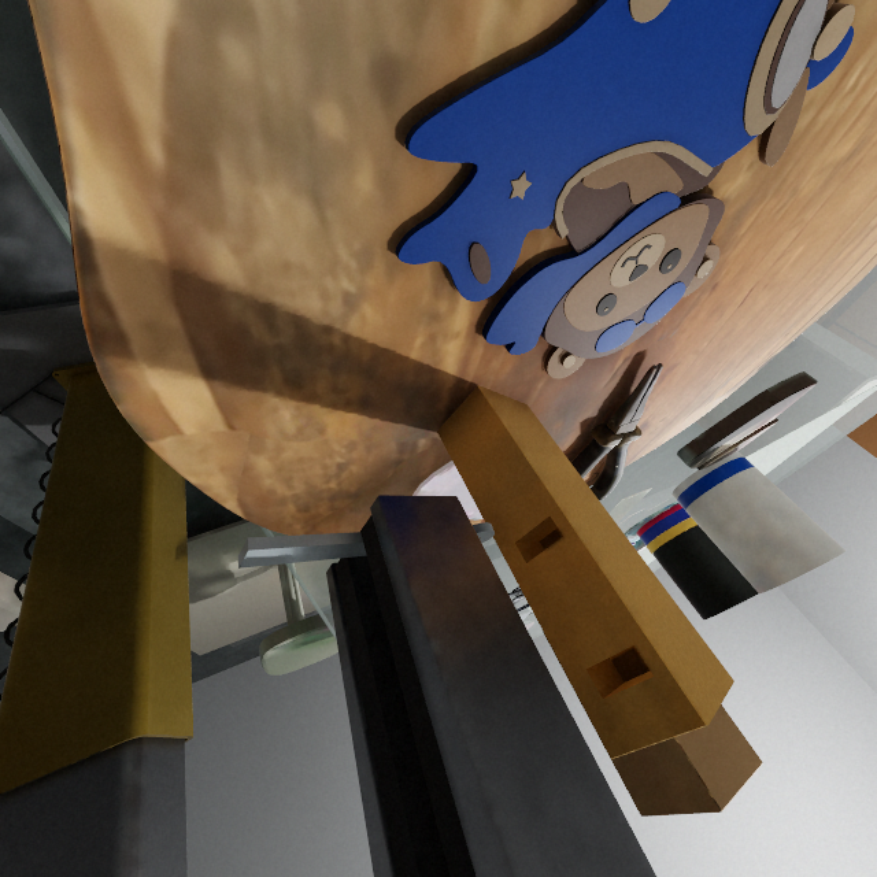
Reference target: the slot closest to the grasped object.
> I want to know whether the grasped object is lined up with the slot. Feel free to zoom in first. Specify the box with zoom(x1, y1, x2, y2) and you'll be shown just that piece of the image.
zoom(440, 460, 590, 610)
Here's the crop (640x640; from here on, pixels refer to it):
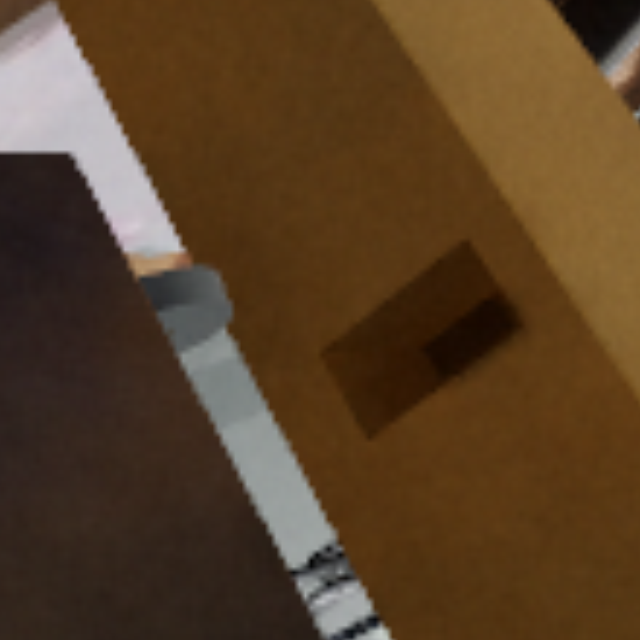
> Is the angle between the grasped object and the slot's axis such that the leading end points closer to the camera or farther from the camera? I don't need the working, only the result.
Closer
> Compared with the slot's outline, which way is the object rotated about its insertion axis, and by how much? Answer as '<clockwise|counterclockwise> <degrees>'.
clockwise 6
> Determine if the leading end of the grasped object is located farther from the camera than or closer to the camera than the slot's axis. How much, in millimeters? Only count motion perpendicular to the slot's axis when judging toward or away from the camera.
Farther, 0.6 mm
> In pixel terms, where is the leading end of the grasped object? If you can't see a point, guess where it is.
[207, 318]
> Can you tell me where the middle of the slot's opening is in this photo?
[416, 340]
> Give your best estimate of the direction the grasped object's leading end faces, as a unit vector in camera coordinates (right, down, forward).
[0.79, 0.10, 0.60]
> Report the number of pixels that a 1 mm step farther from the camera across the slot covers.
11.0
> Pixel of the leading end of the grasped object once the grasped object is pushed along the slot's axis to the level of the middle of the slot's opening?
[407, 312]
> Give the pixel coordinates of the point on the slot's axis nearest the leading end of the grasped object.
[216, 351]
